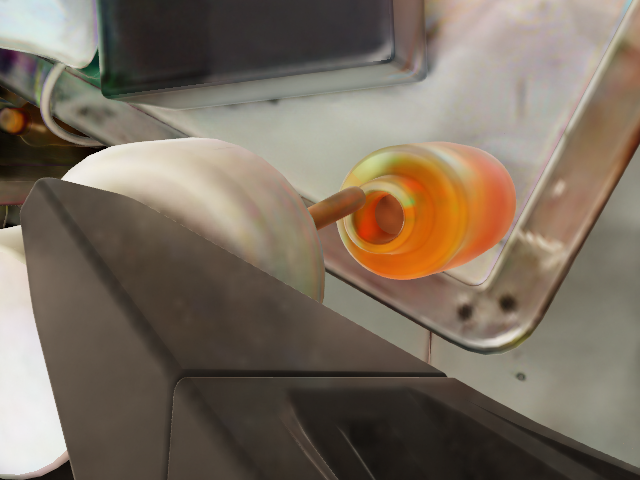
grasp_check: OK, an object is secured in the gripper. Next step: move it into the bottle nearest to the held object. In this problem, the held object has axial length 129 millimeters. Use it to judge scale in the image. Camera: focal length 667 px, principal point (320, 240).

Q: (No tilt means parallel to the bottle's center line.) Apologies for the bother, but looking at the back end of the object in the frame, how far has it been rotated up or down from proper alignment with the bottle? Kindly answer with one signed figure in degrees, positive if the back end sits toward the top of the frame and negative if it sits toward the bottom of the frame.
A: -5°
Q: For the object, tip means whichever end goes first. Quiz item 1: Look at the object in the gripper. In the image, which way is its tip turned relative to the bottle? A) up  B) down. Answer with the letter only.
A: A
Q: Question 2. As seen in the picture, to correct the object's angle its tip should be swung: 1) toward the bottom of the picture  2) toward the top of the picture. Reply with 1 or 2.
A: 1
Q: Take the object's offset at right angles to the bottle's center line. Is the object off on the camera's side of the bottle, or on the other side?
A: the other side
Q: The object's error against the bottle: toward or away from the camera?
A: Away
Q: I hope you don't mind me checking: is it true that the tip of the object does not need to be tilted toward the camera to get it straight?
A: No
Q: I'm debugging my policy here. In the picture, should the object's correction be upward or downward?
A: Downward
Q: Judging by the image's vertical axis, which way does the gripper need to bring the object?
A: Down
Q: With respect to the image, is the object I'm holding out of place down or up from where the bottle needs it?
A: up
